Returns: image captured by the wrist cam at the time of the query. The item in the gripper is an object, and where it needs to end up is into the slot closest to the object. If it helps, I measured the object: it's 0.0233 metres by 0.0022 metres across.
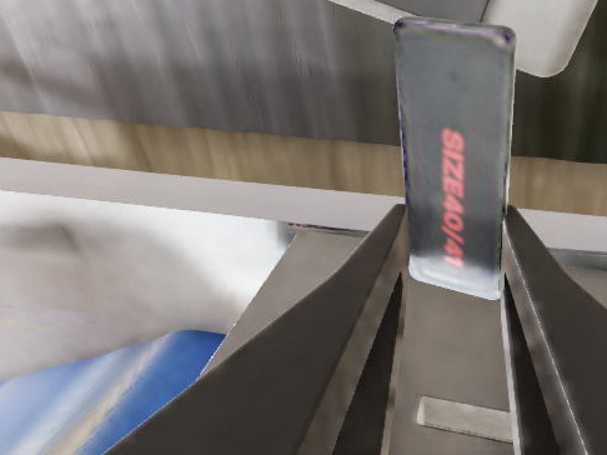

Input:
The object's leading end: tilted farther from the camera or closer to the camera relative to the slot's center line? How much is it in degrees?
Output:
1.3° farther
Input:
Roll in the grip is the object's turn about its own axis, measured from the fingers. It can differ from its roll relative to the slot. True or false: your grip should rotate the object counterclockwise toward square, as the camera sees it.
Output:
True
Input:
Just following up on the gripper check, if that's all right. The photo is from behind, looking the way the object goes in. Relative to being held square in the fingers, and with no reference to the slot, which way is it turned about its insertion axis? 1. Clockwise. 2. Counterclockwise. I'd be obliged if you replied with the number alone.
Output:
1
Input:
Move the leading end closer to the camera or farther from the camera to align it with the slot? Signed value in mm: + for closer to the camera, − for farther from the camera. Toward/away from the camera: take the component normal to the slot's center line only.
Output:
+12.0
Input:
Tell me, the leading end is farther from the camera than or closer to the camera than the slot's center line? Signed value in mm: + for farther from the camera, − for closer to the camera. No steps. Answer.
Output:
+12.0
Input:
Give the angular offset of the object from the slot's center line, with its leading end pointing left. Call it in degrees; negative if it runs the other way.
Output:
+0.3
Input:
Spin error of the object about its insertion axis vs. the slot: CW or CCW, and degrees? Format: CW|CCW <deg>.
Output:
CW 7.3
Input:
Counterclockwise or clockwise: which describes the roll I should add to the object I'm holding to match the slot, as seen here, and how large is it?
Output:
Counterclockwise, 7.3°.
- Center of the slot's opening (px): [472, 419]
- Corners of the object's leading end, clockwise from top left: [413, 272], [501, 296], [499, 303], [409, 279]
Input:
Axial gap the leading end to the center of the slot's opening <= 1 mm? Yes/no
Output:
No
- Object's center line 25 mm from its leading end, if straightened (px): [453, 206]
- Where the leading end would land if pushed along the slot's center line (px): [455, 373]
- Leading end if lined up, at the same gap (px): [473, 331]
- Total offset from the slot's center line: 12.8 mm
